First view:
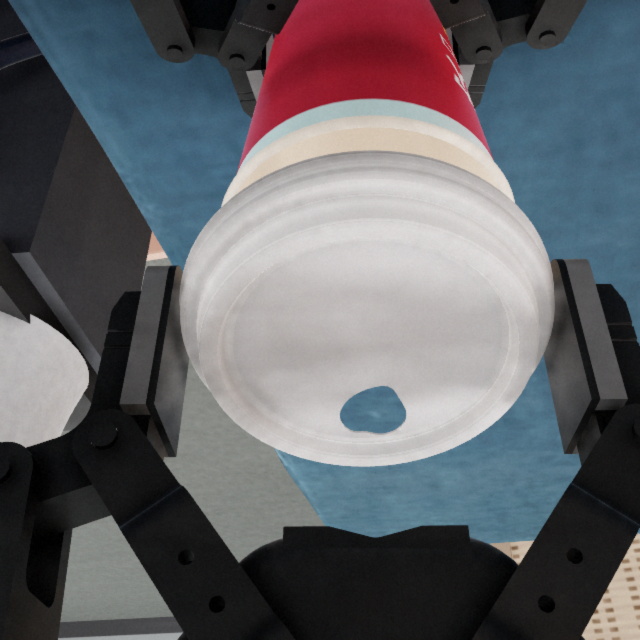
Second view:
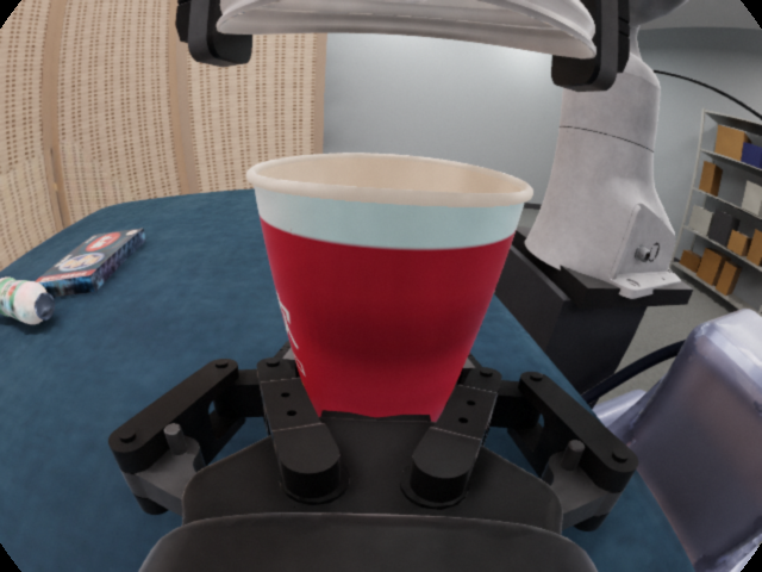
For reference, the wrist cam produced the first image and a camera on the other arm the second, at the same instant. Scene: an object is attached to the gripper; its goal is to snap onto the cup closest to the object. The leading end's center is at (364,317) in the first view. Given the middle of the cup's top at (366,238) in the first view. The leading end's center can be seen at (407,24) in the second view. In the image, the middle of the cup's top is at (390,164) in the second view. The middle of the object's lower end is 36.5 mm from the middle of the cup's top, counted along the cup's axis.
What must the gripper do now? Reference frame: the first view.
Swing the object's rear end 13° further from the camera, pivoting on its leading end. Shift the object 1.2 mm to the right and 14.4 mm further from the camera. Then slide it straight on.
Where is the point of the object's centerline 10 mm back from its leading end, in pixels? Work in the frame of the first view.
(366,347)
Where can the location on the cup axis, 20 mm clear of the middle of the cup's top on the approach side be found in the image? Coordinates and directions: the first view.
(369,297)
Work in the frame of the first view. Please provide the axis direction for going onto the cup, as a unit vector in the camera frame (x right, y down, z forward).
[0.01, -0.81, 0.58]
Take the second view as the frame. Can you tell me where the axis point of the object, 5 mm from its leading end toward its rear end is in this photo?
(408,5)
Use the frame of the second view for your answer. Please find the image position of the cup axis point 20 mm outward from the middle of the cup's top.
(394,94)
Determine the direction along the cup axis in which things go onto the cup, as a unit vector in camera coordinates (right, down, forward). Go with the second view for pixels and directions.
[-0.05, 0.88, 0.47]
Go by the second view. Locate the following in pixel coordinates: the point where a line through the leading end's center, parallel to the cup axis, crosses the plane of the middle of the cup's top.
(398,170)
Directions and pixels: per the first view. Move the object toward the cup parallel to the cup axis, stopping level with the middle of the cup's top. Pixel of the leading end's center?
(360,201)
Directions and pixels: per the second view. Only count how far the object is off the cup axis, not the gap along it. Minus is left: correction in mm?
-2.1 mm
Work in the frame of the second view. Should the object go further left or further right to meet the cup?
left
